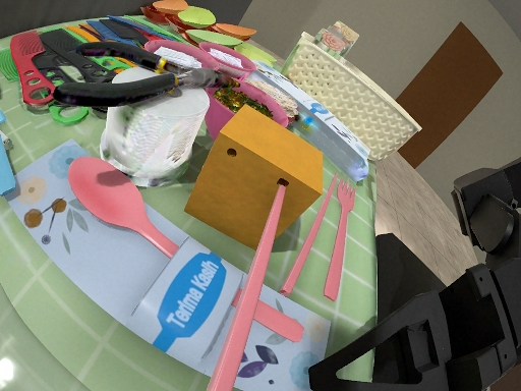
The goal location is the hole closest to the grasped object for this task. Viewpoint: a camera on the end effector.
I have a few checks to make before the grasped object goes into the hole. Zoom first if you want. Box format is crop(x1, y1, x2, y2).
crop(210, 130, 320, 240)
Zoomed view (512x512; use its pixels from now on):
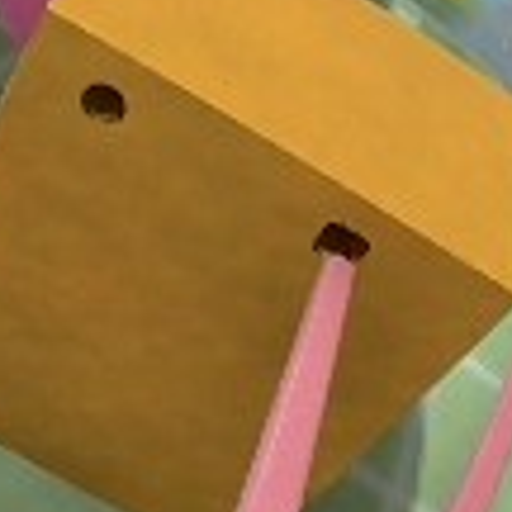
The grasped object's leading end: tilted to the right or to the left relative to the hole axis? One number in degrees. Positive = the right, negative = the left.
1
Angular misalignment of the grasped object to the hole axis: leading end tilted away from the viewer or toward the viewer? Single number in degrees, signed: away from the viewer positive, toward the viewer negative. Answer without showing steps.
0
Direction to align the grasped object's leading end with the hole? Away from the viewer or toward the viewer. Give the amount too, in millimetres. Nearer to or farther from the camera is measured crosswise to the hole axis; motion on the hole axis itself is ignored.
2.6 mm toward
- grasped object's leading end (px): (337, 268)
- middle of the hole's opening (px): (340, 246)
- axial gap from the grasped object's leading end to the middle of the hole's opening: 0.3 mm
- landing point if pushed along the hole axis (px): (338, 266)
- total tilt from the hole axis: 1°
